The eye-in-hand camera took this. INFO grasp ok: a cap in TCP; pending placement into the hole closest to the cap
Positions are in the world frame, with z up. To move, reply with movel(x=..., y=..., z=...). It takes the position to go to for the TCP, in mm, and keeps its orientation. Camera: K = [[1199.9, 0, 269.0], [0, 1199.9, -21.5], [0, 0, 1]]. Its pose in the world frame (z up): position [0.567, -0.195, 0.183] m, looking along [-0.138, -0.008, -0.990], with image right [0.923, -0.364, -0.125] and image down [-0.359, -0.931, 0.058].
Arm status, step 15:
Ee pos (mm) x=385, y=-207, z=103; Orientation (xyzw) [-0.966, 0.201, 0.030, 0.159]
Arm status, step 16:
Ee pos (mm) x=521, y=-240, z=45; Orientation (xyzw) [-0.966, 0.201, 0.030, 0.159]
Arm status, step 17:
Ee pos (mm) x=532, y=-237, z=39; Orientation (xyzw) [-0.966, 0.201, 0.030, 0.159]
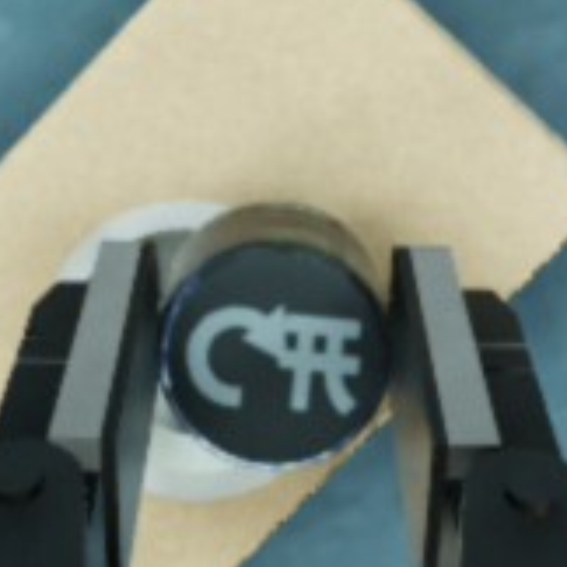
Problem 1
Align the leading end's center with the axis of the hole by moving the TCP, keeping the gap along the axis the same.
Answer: movel(x=517, y=-240, z=39)
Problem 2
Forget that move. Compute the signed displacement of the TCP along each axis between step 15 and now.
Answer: x=147, y=-30, z=-64
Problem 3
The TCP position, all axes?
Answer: x=532, y=-237, z=39
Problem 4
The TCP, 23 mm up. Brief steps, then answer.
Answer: Now at x=532, y=-237, z=39
Move by x=0, y=0, z=23
x: 532 + 0 = 532
y: -237 + 0 = -237
z: 39 + 23 = 62
Final answer: movel(x=532, y=-237, z=62)
